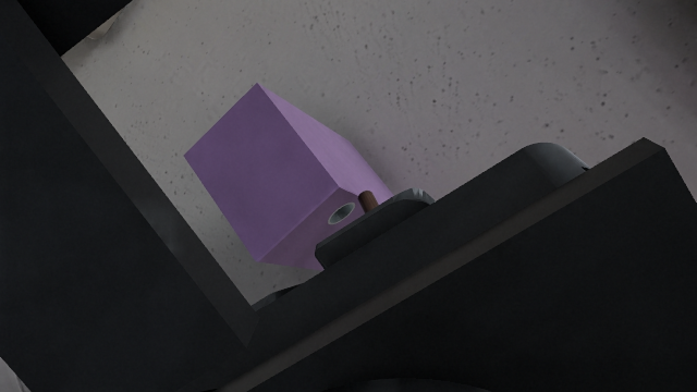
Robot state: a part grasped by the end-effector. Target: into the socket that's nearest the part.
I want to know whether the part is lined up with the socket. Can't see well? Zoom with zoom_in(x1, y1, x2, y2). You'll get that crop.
zoom_in(280, 120, 410, 250)
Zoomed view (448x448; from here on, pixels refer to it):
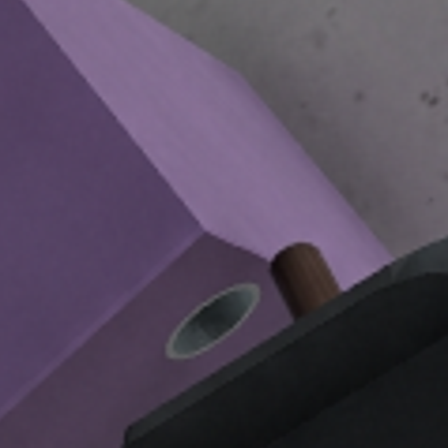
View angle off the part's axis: 61°

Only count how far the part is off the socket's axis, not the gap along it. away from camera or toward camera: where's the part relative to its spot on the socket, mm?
toward camera, 6.8 mm
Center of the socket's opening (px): [213, 321]
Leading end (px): [290, 254]

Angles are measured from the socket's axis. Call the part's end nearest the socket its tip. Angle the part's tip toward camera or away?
toward

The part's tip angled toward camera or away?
away
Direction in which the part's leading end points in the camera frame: [-0.39, -0.78, 0.49]
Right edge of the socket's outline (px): [252, 291]
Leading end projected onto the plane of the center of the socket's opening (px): [276, 237]

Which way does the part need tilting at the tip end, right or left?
Left

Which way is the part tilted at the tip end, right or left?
Right
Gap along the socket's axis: 2.1 mm
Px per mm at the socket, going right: 11.1
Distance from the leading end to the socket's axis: 11.3 mm
